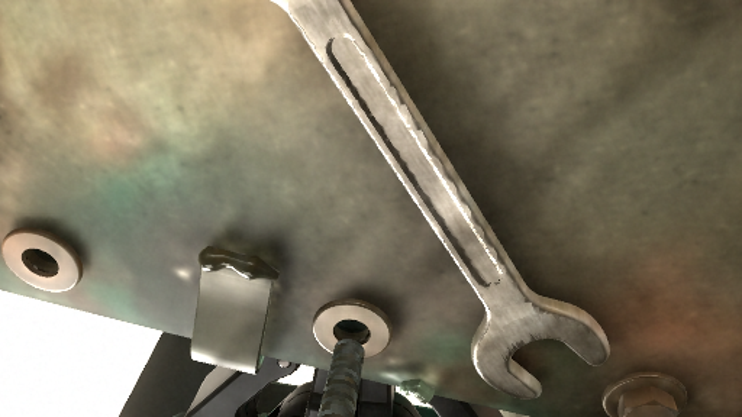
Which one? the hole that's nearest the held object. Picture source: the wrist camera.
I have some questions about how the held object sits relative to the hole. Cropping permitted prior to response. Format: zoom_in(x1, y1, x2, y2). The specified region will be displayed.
zoom_in(280, 257, 440, 417)
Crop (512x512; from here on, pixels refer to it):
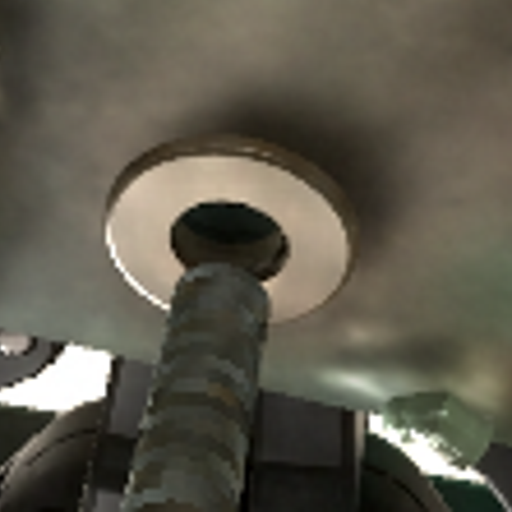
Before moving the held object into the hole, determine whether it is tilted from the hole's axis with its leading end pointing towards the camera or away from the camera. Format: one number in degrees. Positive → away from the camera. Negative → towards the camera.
10
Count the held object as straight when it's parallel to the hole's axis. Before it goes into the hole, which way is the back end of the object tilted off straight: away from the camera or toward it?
The back end is tilted 10° toward the camera.
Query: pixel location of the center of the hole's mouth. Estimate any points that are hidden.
[229, 243]
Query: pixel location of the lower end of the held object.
[222, 299]
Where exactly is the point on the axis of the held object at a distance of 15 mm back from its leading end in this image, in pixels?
[200, 409]
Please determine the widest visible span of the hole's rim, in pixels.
122
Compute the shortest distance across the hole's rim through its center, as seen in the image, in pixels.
84
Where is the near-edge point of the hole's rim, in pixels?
[237, 201]
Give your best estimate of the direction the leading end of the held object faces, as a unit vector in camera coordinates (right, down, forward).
[0.09, -0.42, 0.90]
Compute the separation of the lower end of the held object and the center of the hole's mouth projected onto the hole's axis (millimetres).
4.7
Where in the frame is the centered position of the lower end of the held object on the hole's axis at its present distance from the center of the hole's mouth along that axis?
[222, 281]
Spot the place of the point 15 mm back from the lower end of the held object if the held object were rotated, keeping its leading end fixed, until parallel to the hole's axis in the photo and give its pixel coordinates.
[196, 430]
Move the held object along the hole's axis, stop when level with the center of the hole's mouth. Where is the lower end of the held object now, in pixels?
[229, 261]
